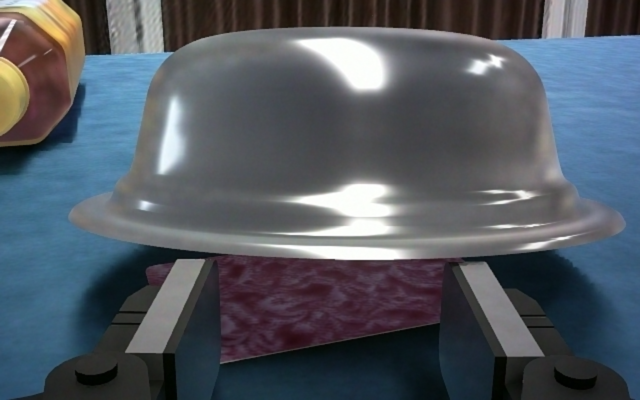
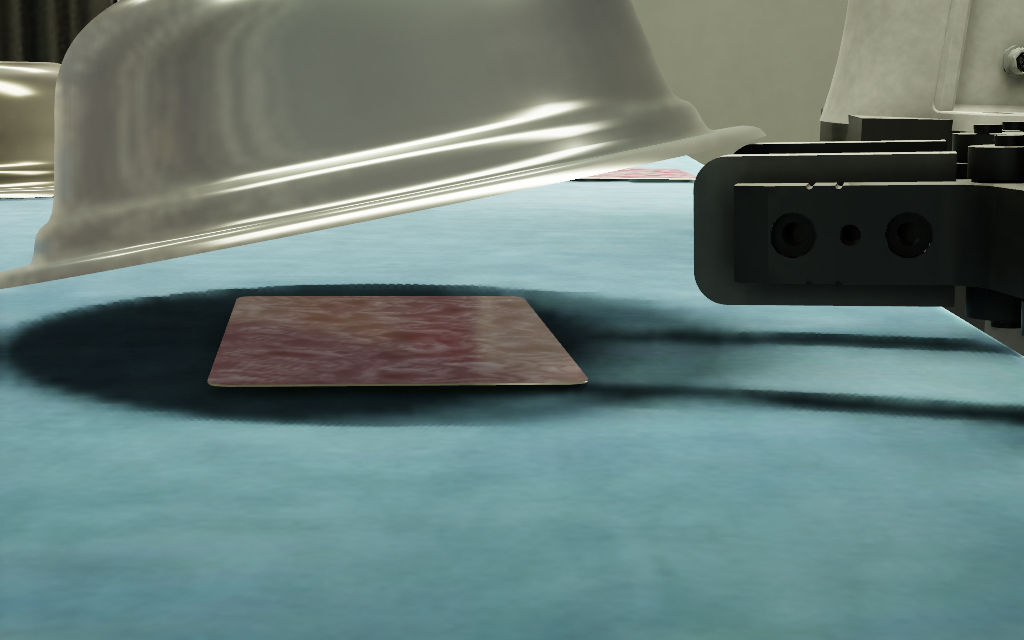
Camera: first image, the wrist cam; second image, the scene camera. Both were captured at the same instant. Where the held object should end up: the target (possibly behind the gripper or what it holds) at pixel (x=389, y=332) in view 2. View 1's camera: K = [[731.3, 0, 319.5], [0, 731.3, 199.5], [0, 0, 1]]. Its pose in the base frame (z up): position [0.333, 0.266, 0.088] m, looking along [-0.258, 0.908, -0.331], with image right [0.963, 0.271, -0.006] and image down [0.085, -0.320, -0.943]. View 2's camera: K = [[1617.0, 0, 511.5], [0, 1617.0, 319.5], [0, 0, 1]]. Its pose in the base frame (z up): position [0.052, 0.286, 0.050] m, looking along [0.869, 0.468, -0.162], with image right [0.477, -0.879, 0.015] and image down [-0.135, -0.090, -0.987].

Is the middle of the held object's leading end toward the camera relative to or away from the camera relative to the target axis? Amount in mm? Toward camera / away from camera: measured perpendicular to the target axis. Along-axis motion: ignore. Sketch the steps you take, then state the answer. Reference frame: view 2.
View 2: lower end at (378, 210), target at (389, 332)
View 1: lower end at (343, 206), target at (322, 284)
Let g be the gap along the axis, d the offset away from view 2's camera, and s the offset to the right in view 2
s ≈ -2.1 mm
In view 2 it looks 21.4 mm out along the axis: 0.99 g + 0.17 d = 21.4
In view 1 it looks 5.7 mm across the axis (right is positive): 0.96 d + 0.3 s = 5.7
Solving: g = 20.5 mm, d = 6.6 mm
=> Away, 6.6 mm
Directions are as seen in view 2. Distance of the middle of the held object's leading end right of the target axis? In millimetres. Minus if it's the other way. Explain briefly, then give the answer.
Lower end at (378, 210), target at (389, 332)
Gap along the axis ≈ 20.6 mm
Pushed straight on, it lands at (377, 326)
Its miss has a component of 12.0 px left
Scale that way ≈ 5.73 px/mm
Offset = 12.0 / 5.73 = 2.1 mm
=> -2.1
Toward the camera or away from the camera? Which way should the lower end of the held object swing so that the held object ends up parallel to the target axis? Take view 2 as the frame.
Away
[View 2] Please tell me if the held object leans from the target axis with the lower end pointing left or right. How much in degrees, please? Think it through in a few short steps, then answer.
Lower end at (378, 210)
30 mm back along its center line: (343, 40)
If it were straight, that would be at (378, 36)
The difference has a component of 35.2 px left
At about 5.82 px/mm, that's 35.2 / 5.82 = 6.0 mm
Its top leans asin(6.0 / 30) = 12° that way, so its lower end points right
=> Right, 12°
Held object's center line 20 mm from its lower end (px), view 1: (344, 130)
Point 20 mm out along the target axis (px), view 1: (321, 214)
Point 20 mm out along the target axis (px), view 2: (390, 217)
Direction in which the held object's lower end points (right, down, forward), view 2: [0.19, 0.98, 0.10]
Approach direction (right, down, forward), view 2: [-0.02, 0.99, 0.16]
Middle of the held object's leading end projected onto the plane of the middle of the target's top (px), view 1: (343, 278)
